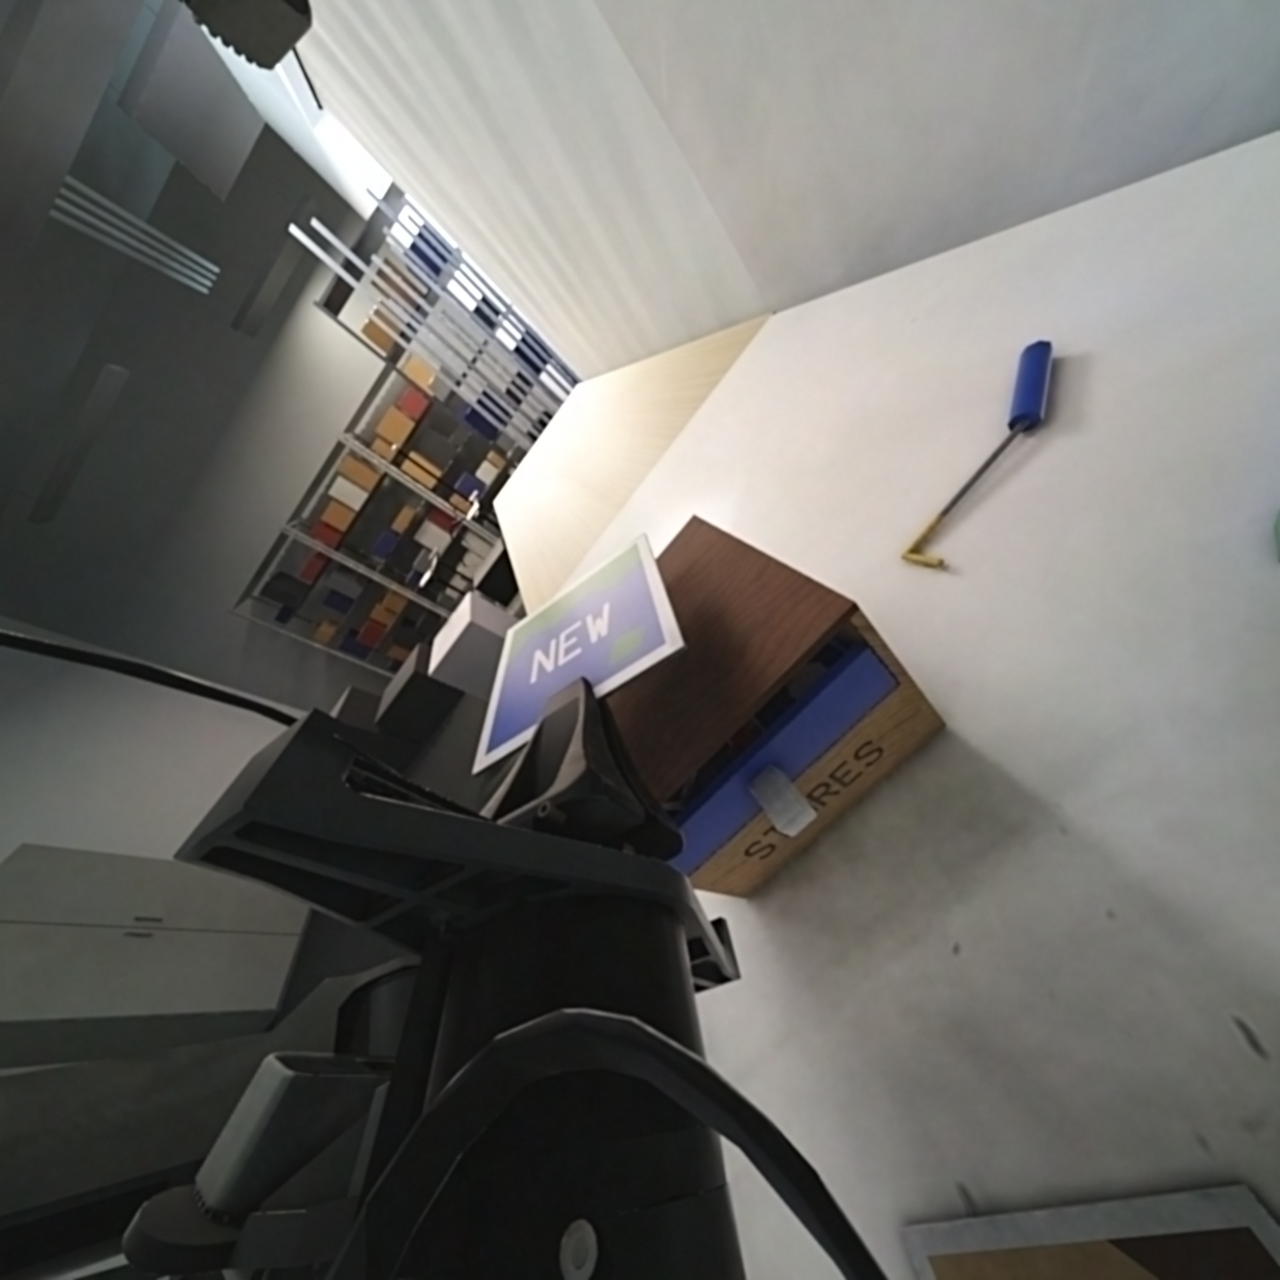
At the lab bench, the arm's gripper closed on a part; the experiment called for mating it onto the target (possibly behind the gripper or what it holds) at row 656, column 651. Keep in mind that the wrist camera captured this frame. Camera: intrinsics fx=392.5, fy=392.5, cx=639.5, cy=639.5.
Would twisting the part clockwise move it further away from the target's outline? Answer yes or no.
Yes

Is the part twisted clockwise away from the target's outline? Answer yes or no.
Yes

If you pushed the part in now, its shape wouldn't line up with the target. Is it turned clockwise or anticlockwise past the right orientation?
It's turned clockwise past it.

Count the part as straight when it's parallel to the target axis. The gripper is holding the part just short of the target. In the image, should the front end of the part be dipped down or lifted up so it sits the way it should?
up

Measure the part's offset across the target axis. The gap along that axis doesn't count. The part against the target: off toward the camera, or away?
away

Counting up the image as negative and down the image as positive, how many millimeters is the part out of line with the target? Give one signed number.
+14 mm
